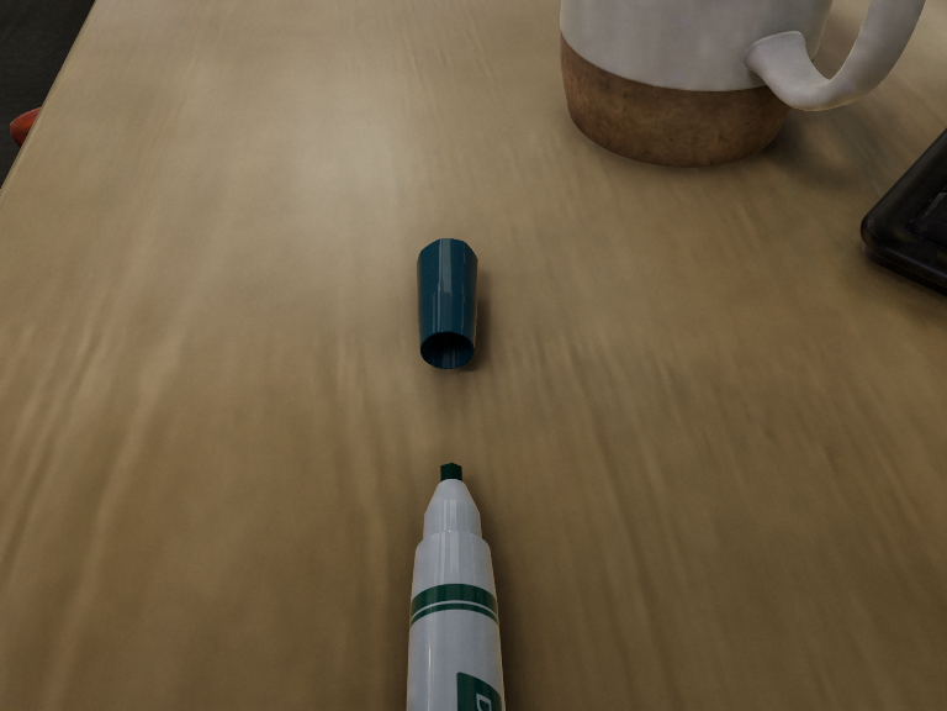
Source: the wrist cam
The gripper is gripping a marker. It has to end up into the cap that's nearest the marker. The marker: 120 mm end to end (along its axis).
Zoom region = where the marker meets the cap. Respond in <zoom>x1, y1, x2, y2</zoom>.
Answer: <zoom>270, 270, 590, 590</zoom>
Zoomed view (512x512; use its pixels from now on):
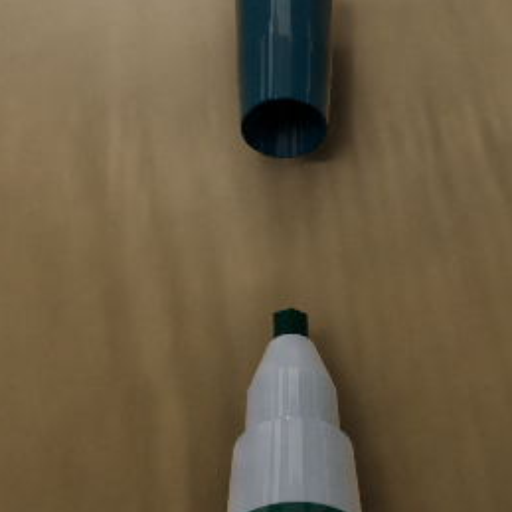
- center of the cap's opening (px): [284, 128]
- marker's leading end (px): [286, 309]
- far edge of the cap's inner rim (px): [284, 157]
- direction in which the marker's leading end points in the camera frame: [-0.03, -0.68, 0.73]
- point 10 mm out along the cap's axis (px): [284, 174]
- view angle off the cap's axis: 45°
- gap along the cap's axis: 34 mm
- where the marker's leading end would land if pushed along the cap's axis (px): [286, 142]
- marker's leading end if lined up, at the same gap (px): [284, 296]
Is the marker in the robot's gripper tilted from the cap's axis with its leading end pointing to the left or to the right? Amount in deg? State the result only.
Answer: left, 1°
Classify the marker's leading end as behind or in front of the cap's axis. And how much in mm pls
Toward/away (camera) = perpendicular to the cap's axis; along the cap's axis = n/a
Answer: behind, 3 mm
